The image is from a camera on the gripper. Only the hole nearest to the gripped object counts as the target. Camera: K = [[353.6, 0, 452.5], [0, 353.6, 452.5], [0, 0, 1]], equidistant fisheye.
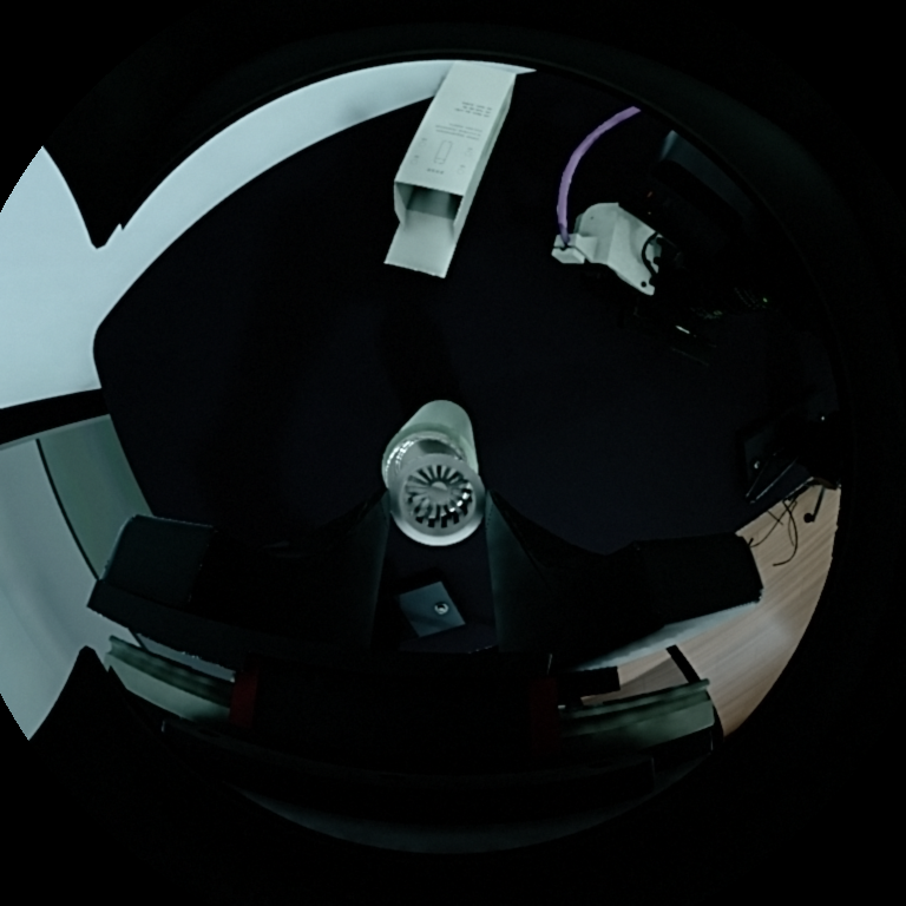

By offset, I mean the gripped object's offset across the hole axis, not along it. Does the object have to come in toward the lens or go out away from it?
out
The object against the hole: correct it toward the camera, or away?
away
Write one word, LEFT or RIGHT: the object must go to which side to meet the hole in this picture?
LEFT
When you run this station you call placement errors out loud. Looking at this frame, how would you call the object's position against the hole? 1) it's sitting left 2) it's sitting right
2
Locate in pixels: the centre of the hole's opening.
(426, 478)
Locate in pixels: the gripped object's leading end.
(438, 489)
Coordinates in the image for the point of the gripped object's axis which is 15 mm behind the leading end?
(437, 500)
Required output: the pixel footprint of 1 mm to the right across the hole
1.7
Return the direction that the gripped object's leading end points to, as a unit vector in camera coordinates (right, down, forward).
[0.00, -0.23, 0.97]
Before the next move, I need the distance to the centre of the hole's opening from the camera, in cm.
20.6 cm
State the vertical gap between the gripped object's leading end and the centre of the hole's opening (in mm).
36.2 mm
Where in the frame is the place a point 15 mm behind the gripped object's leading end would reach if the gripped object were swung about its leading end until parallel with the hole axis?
(436, 500)
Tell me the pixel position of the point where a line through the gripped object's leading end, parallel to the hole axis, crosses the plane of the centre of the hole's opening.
(442, 467)
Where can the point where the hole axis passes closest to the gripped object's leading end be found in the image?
(419, 501)
